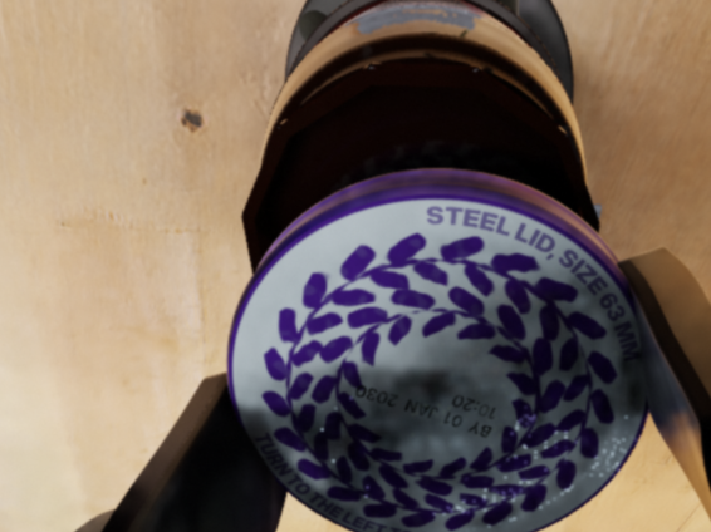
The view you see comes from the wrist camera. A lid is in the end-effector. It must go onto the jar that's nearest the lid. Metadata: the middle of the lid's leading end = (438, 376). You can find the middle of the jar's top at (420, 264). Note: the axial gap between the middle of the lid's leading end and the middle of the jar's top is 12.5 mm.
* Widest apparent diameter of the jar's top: 355 px
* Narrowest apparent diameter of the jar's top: 329 px
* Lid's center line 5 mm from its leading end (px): (437, 392)
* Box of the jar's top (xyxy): [241, 67, 596, 397]
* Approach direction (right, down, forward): [0.00, -0.59, 0.81]
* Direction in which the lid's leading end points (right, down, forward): [0.05, -0.51, 0.86]
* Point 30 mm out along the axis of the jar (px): (416, 368)
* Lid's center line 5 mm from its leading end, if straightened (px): (438, 394)
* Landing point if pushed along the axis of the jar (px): (438, 335)
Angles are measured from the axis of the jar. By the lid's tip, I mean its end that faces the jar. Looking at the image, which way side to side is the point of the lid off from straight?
Right
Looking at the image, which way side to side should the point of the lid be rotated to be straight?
Left
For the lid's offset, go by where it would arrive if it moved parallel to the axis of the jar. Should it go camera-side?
Yes.
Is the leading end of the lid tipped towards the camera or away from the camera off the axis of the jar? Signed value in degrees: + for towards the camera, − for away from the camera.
-6
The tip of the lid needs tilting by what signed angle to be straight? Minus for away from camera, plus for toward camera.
+6°
